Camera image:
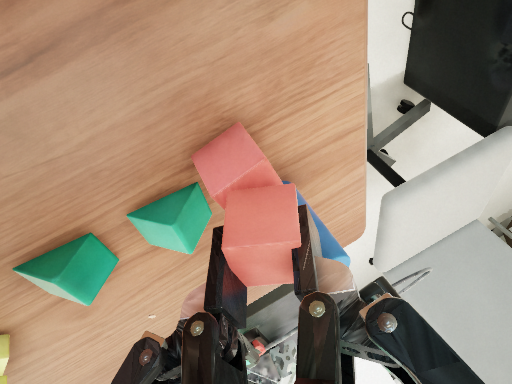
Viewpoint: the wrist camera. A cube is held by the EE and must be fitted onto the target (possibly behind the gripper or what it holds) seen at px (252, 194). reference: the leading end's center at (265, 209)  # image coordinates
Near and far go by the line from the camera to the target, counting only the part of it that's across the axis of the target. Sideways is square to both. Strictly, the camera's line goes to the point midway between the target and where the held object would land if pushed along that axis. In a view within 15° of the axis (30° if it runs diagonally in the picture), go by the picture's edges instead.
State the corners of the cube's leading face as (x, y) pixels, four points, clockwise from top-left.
(226, 190), (295, 182), (300, 226), (240, 232)
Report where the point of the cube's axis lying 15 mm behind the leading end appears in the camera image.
(266, 237)
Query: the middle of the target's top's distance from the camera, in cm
15.3 cm
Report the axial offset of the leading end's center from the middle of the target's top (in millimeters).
10.0
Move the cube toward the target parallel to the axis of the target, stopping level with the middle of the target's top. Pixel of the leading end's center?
(256, 194)
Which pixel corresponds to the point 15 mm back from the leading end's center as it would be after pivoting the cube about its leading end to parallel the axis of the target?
(281, 234)
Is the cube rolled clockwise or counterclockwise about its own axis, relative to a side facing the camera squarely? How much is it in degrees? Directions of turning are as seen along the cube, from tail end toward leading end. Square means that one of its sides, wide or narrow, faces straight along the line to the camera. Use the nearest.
7° counterclockwise
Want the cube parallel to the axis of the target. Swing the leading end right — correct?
No
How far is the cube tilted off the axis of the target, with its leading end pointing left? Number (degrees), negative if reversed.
-24
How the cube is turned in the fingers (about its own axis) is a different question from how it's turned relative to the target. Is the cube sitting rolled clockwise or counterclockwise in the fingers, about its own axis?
Clockwise
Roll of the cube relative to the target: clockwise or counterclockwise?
Clockwise
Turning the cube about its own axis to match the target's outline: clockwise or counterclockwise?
Counterclockwise
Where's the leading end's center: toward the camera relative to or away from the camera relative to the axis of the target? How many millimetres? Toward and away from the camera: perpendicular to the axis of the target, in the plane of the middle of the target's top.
1.3 mm away
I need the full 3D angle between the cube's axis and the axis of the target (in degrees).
25
